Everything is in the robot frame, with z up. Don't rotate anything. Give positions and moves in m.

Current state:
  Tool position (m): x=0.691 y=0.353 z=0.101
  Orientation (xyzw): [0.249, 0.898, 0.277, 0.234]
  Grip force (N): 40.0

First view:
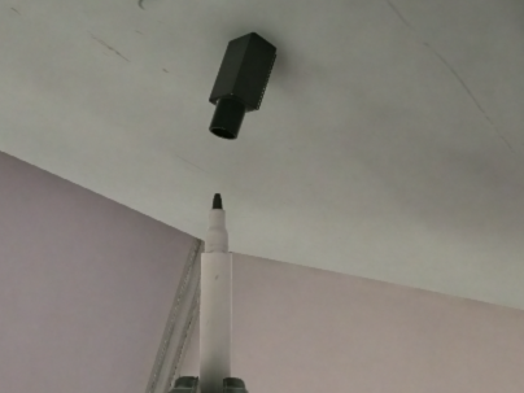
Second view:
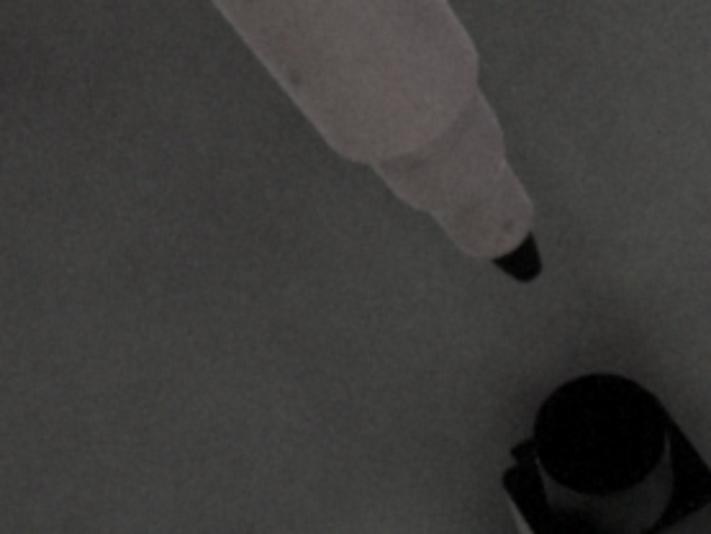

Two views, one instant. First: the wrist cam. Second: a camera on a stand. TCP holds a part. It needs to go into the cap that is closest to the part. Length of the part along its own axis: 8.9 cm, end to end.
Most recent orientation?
[0.249, 0.898, 0.277, 0.234]
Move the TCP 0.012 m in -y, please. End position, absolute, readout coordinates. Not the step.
x=0.691 y=0.341 z=0.101
